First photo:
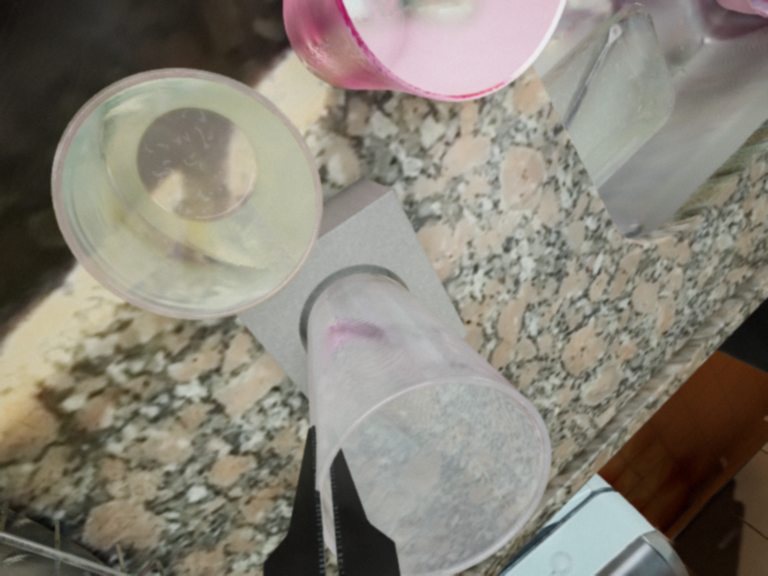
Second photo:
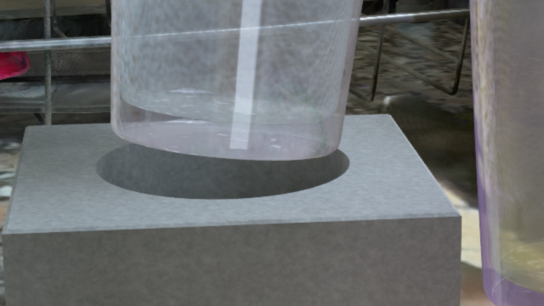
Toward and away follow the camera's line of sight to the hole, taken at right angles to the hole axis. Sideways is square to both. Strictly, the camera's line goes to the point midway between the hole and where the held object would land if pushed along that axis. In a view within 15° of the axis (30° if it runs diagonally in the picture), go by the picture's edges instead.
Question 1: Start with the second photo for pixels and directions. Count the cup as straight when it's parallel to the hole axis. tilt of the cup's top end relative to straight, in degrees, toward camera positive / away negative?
-6.1°
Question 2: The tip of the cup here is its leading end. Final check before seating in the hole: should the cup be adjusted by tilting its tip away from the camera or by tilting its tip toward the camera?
It should be adjusted by tilting its tip 6.1° away from the camera.
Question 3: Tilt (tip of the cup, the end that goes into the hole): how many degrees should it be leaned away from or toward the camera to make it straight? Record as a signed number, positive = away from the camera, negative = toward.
6.1°
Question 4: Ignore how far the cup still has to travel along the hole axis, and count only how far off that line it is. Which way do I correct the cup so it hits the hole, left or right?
left
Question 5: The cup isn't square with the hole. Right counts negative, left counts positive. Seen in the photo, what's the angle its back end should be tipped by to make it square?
5.8°
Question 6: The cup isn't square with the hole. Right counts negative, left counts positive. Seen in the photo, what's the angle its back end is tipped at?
-5.8°
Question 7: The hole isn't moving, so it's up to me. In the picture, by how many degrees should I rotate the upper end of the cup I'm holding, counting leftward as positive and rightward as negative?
5.8°
